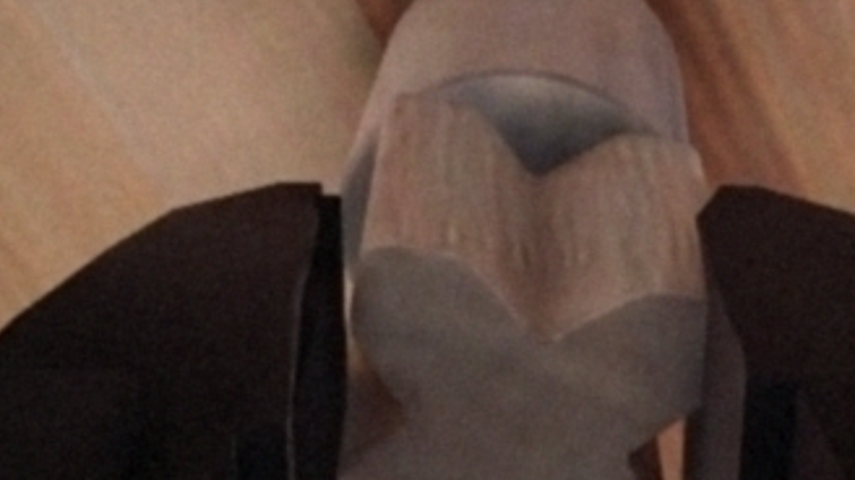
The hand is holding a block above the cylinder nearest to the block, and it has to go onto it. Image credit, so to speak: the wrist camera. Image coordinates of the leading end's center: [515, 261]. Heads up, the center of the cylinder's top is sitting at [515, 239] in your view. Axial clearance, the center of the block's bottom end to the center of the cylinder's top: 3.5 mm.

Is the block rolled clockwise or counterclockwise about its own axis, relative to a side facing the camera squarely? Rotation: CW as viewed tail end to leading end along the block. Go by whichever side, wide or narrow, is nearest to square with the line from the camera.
Clockwise

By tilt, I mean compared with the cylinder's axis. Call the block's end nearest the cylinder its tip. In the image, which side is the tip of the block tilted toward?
Left

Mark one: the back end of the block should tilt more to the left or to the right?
left

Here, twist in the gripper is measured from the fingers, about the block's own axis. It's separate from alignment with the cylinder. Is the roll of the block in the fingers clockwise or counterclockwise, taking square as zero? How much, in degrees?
10° clockwise

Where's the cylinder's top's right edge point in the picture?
[696, 258]

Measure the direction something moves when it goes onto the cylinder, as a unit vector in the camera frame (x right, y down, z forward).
[0.03, -0.48, 0.88]

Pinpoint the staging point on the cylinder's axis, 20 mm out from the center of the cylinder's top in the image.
[500, 376]

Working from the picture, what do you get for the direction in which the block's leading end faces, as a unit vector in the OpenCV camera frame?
[-0.02, -0.47, 0.88]

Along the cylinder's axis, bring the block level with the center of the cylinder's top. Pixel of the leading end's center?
[518, 240]

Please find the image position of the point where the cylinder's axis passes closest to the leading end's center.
[513, 260]
